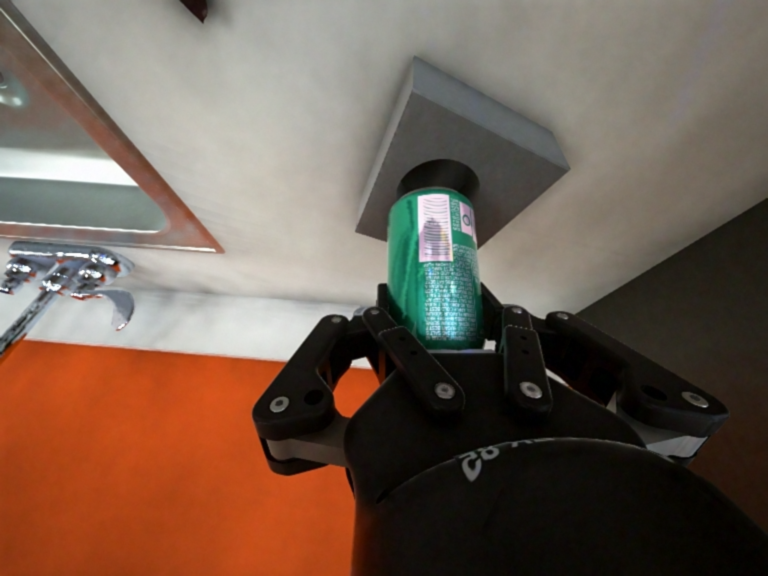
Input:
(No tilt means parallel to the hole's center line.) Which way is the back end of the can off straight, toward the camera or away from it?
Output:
Away from the camera, by 16°.
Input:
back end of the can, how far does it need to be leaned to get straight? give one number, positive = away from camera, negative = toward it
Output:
-16°
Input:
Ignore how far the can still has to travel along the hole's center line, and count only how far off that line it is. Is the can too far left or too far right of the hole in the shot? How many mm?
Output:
Left, 5.4 mm
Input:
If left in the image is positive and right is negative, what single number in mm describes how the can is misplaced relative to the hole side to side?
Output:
+5.4 mm
